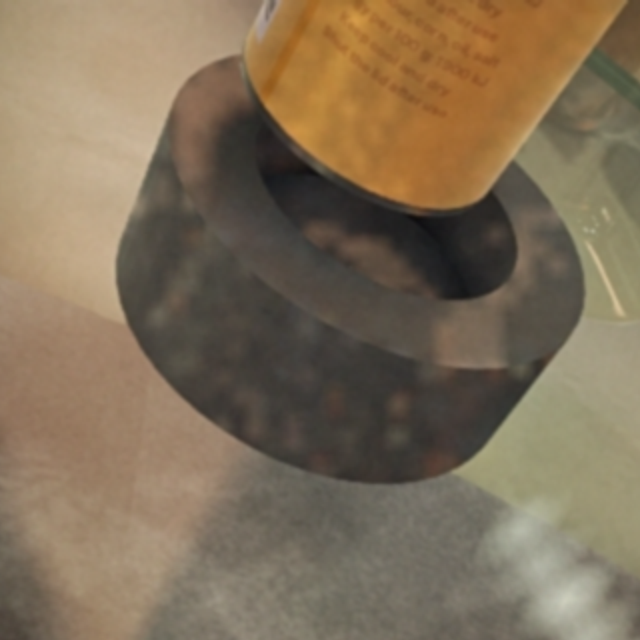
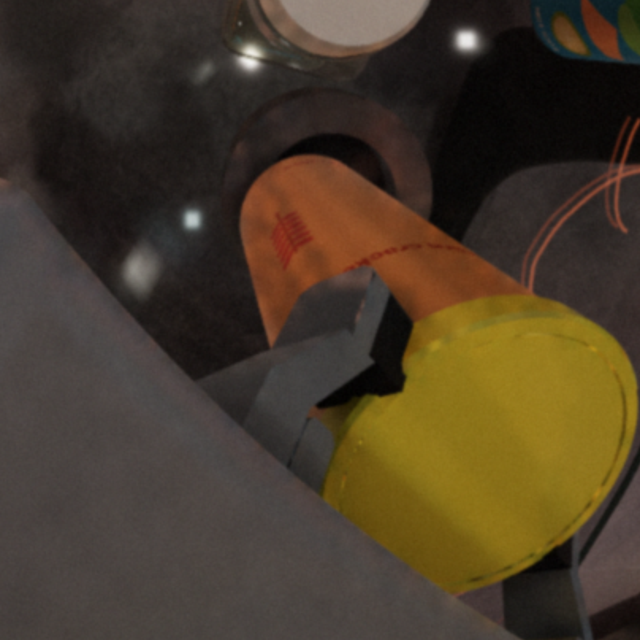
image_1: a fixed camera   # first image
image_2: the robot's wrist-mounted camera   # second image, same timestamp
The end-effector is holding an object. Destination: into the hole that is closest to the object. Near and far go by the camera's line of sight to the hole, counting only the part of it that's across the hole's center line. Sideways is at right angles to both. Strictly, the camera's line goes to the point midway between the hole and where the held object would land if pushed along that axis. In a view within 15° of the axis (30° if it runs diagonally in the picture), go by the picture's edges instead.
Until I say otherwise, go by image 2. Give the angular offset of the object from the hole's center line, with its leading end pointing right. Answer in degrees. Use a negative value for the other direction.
-3
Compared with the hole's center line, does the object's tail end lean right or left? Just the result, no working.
Right
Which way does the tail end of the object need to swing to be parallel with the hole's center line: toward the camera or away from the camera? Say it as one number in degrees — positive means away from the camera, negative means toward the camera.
+1
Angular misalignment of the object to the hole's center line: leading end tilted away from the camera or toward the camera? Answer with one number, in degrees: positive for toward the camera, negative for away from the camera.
-1
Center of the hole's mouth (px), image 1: (391, 195)
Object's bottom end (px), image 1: (370, 115)
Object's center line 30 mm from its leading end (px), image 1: (431, 15)
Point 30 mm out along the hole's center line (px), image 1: (446, 98)
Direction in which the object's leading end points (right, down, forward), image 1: [-0.50, 0.60, 0.63]
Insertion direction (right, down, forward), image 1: [-0.45, 0.64, 0.63]
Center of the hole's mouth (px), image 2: (330, 201)
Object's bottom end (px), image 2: (307, 221)
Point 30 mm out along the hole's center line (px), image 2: (340, 218)
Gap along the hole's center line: 12.9 mm
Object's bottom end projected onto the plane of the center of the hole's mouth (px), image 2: (304, 214)
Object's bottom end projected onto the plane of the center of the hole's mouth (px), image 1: (348, 156)
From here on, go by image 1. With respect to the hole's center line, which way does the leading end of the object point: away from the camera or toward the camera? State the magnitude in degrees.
Away, 1°
